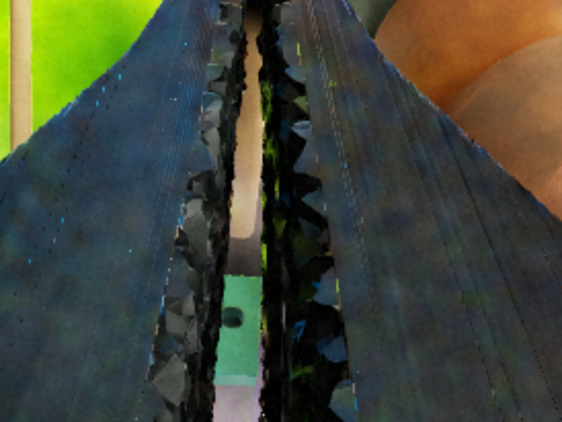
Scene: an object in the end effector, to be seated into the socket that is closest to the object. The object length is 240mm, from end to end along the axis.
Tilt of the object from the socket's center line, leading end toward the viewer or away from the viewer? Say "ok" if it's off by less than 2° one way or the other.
away

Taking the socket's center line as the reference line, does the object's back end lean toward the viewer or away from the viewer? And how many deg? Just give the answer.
toward, 8°

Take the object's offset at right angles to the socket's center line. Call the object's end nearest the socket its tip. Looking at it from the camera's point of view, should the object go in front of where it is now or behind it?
behind

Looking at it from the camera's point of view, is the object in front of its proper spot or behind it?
front

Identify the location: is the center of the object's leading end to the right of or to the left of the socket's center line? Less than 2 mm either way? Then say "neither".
neither

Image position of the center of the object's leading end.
x=240, y=226

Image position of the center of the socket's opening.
x=232, y=317

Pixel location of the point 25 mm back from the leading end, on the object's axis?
x=242, y=192

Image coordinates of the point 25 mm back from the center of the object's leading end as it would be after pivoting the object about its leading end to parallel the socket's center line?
x=245, y=177

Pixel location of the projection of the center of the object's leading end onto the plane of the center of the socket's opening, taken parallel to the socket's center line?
x=228, y=325
